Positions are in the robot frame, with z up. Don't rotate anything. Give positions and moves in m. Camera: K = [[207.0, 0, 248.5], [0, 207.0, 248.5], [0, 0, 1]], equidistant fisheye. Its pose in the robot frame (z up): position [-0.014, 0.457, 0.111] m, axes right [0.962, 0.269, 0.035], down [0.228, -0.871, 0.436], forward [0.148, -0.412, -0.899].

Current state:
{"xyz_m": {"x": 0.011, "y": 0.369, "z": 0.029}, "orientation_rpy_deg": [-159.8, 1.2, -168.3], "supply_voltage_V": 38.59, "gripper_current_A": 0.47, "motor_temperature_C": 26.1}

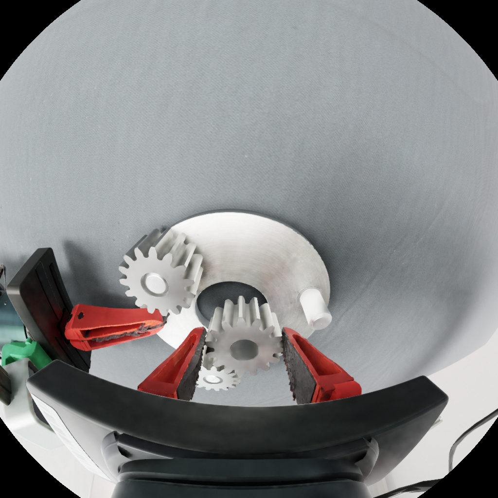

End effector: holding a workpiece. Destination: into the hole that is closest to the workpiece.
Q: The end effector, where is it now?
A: {"x": 0.011, "y": 0.369, "z": 0.029}

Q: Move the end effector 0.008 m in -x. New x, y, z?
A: {"x": 0.003, "y": 0.369, "z": 0.029}

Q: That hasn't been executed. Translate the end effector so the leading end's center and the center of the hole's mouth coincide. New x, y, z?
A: {"x": 0.003, "y": 0.367, "z": 0.016}

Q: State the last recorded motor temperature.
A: 26.1 C
